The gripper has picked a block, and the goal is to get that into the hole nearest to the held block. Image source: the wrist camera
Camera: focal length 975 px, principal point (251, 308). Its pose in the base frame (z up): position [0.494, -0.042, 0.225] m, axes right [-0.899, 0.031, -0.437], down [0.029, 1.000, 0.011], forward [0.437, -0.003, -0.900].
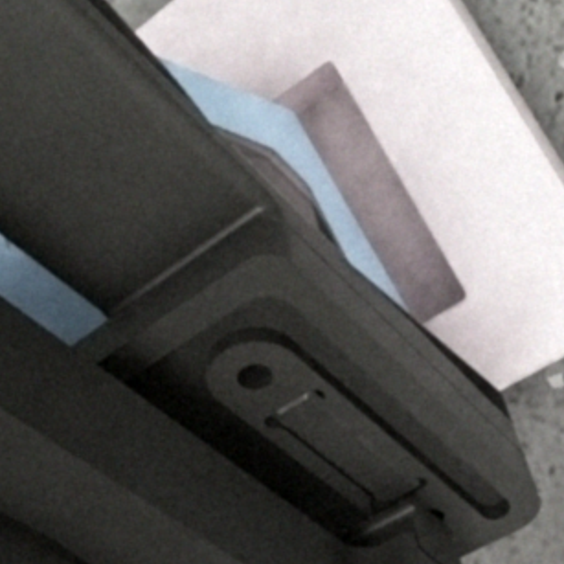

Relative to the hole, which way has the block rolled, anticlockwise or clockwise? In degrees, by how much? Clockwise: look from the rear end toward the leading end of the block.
anticlockwise, 0.7°

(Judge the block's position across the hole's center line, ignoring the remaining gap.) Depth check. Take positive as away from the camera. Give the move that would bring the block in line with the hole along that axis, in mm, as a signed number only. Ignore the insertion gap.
-5.9

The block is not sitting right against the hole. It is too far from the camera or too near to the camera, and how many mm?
Too far from the camera, by 5.9 mm.

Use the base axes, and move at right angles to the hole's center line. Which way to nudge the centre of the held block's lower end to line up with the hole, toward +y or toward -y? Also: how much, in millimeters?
-y, 9.7 mm

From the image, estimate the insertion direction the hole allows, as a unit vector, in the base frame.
[0.00, 0.00, -1.00]
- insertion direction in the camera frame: [0.44, -0.01, 0.90]

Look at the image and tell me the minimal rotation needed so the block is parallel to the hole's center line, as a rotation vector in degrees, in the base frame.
[1, 0, 0]
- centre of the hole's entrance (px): (287, 246)
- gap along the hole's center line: 3.1 mm
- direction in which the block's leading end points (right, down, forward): [0.44, -0.02, 0.90]
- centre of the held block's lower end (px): (252, 293)
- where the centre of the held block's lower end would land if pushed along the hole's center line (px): (259, 293)
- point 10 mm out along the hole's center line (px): (267, 244)

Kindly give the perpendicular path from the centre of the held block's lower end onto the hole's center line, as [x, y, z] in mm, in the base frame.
[-6.9, -9.7, 0.0]
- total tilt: 0.6°
